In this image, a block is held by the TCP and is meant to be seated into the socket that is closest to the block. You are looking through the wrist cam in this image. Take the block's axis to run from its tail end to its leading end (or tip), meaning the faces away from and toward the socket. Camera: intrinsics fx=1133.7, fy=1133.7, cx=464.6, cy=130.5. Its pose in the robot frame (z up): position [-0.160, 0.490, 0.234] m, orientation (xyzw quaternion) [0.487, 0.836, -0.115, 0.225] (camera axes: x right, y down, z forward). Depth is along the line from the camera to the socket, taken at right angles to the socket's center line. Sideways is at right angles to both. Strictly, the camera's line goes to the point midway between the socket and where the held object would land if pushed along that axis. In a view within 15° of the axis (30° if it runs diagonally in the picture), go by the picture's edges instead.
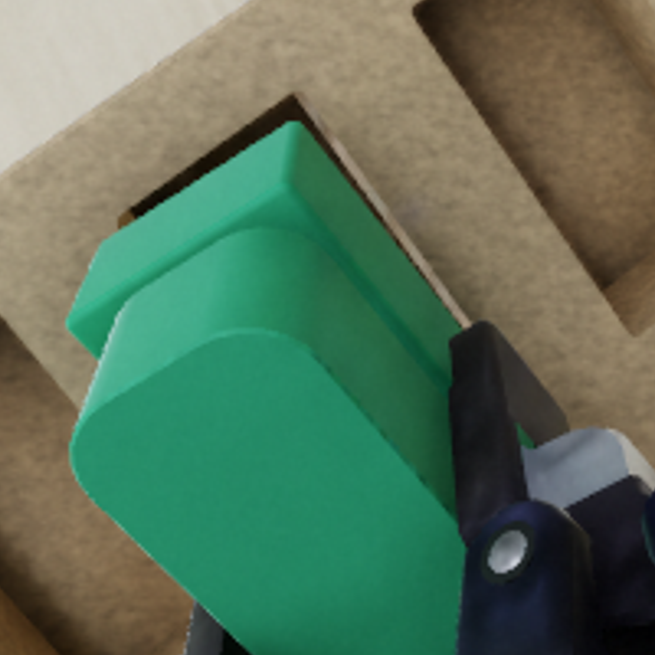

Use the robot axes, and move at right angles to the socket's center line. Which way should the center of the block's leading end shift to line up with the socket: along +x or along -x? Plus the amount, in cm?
-x, 0.08 cm

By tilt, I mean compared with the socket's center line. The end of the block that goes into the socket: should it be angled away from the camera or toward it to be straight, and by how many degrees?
Away from the camera, 13°

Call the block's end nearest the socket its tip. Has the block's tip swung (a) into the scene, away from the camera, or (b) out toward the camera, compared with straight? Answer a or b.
b

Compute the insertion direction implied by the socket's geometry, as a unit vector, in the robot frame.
[0.30, -0.62, -0.72]

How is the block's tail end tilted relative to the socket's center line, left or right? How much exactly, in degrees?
left, 17°

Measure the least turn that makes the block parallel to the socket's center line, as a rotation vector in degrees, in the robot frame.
[-1, -16, 14]

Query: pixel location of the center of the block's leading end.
x=339, y=353

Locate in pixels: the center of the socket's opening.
x=336, y=324

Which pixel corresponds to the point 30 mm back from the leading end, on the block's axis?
x=332, y=509

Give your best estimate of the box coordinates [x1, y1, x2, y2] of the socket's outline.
[111, 86, 538, 551]

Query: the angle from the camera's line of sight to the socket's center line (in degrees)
16°

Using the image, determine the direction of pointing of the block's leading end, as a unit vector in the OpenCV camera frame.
[-0.08, -0.40, 0.91]

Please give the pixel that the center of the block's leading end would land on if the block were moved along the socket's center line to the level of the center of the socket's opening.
x=325, y=326
